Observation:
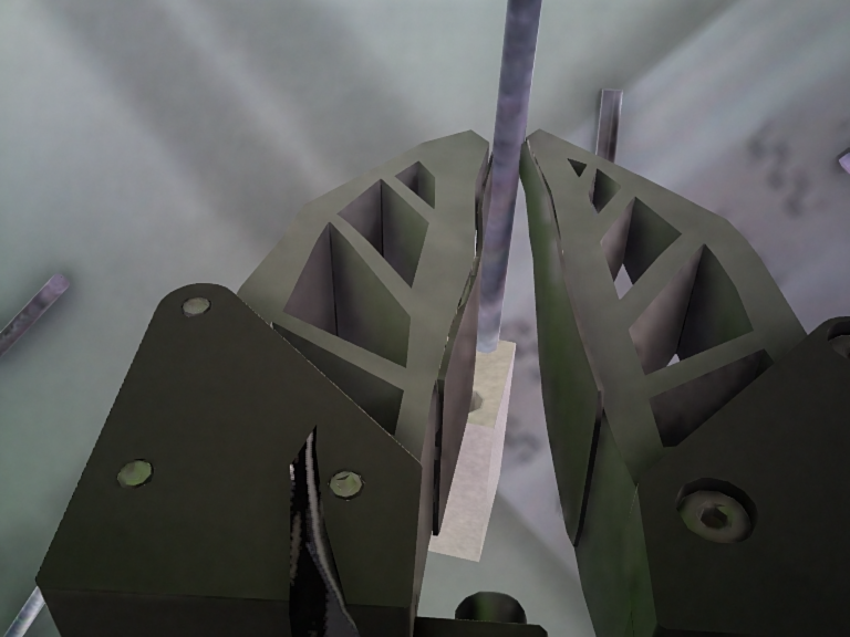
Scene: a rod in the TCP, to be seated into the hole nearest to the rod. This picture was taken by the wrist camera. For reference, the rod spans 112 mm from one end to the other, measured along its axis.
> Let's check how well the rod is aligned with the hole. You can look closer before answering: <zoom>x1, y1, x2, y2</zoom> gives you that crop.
<zoom>380, 190, 670, 480</zoom>
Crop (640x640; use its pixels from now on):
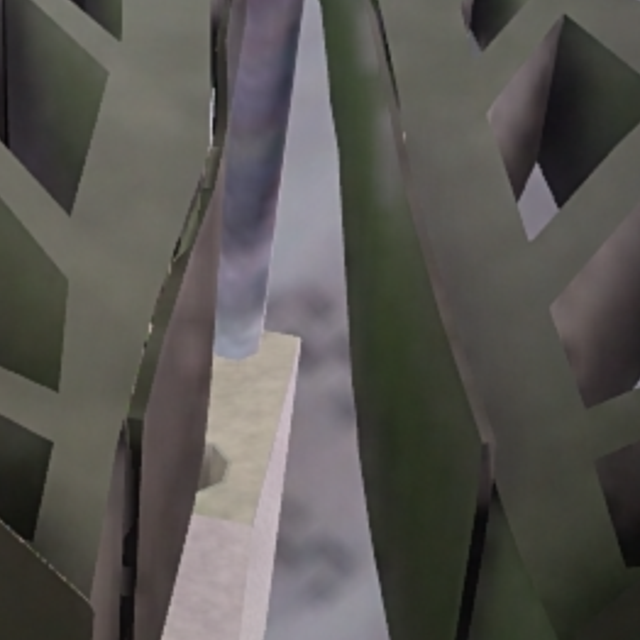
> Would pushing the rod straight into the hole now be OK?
Not yet. Tilt the rod's tail end 4° away from the camera, pivoting on its leading end. Shift the rod 2.6 mm left and 2.7 mm away from the camera. Then slide it straight in.
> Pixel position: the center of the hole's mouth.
(192, 465)
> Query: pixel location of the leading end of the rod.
(233, 339)
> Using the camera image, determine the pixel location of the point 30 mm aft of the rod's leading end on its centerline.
(266, 54)
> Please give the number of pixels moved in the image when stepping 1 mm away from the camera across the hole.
8.0
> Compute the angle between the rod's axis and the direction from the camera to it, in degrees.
44°
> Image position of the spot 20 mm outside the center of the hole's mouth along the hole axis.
(206, 297)
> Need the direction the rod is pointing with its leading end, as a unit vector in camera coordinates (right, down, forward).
[-0.03, 0.71, 0.70]
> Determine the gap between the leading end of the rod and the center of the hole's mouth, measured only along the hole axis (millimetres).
18.0 mm
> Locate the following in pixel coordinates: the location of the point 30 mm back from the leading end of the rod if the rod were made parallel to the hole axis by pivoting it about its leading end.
(262, 36)
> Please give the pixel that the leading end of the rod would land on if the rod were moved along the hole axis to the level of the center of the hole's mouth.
(219, 489)
